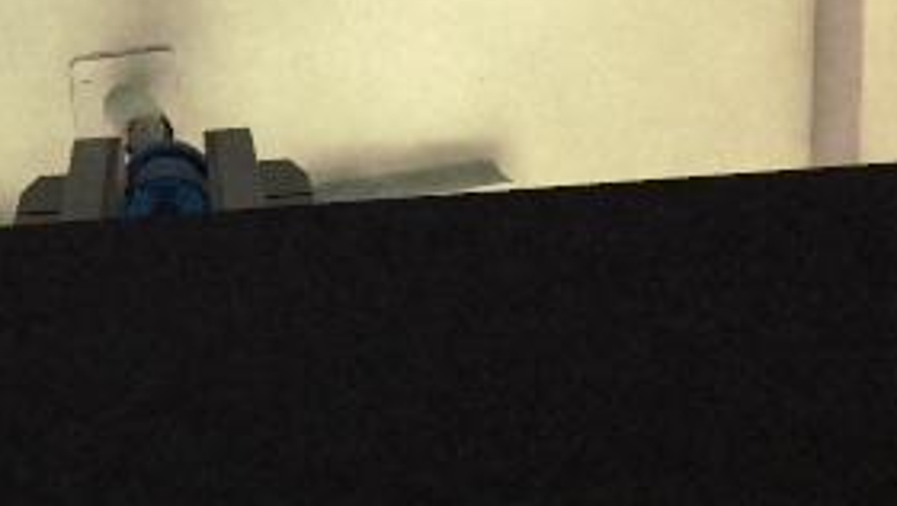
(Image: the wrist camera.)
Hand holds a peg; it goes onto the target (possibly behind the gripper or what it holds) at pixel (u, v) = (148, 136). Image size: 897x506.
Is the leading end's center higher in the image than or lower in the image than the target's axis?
Lower
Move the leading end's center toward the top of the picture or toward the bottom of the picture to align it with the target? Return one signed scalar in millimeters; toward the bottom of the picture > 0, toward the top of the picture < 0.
-6.2
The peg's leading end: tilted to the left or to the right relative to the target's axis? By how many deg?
Right, 13.0°
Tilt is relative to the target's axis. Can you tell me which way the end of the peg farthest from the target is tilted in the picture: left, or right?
Left
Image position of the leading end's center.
[168, 181]
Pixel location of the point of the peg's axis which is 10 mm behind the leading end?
[167, 208]
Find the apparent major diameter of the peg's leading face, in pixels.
94 px
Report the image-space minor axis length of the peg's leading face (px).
87 px
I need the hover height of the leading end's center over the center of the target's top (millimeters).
3.1 mm
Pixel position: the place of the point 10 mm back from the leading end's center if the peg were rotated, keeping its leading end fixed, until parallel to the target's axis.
[183, 205]
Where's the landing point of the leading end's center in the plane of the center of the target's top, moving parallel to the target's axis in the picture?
[163, 174]
